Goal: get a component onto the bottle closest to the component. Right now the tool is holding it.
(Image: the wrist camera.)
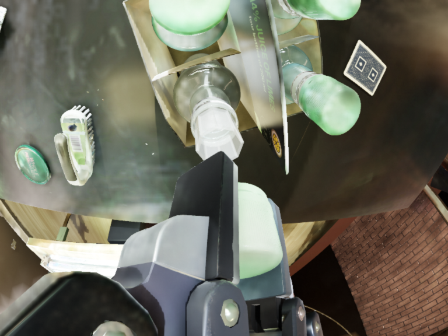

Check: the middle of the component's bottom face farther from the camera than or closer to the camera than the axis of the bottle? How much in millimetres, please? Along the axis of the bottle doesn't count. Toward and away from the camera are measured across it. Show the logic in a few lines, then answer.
Leading end at (233, 207), bottle at (219, 146)
Gap along the axis ≈ 25.9 mm
Pushed straight on, it lands at (222, 162)
Its miss has a component of 16.1 px farther from the camera
Scale that way ≈ 1.84 px/mm
Offset = 16.1 / 1.84 = 8.8 mm
Answer: farther, 8.8 mm

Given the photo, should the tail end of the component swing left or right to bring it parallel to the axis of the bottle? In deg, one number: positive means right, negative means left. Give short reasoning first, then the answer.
Leading end at (233, 207)
20 mm back along its center line: (239, 259)
If it were straight, that would be at (245, 258)
The difference has a component of 5.8 px left
At about 3.41 px/mm, that's 5.8 / 3.41 = 1.7 mm
Its tail end leans asin(1.7 / 20) = 5° that way, so its leading end points right
Answer: 5
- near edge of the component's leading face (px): (227, 182)
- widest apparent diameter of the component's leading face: 70 px
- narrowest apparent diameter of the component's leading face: 44 px
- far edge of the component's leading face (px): (237, 225)
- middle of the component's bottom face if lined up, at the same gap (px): (231, 190)
